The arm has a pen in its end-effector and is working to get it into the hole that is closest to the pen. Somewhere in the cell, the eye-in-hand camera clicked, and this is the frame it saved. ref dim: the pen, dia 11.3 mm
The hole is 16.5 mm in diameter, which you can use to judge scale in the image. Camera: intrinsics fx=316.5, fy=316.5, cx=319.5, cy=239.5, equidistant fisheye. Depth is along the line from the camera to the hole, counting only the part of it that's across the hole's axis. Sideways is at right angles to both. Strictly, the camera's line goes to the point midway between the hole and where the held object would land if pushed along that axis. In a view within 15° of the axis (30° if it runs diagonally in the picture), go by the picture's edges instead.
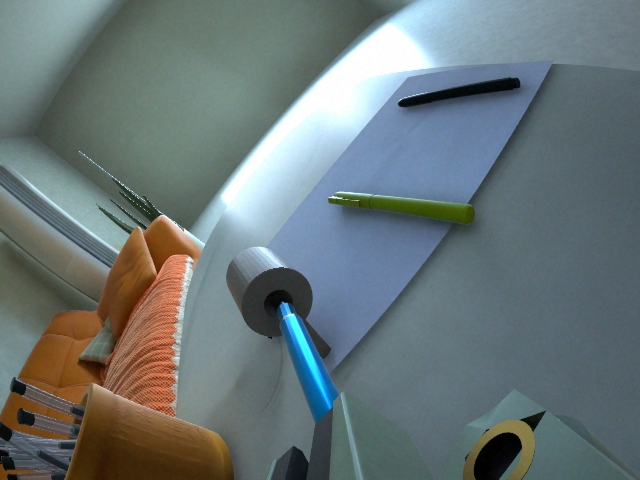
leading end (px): (282, 302)
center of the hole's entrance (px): (278, 304)
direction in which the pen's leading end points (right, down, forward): [-0.28, -0.26, 0.92]
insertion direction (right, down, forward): [-0.43, -0.21, 0.88]
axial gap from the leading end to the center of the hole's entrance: 1 mm
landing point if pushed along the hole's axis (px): (281, 302)
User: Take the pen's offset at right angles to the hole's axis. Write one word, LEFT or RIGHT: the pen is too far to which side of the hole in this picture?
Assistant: RIGHT
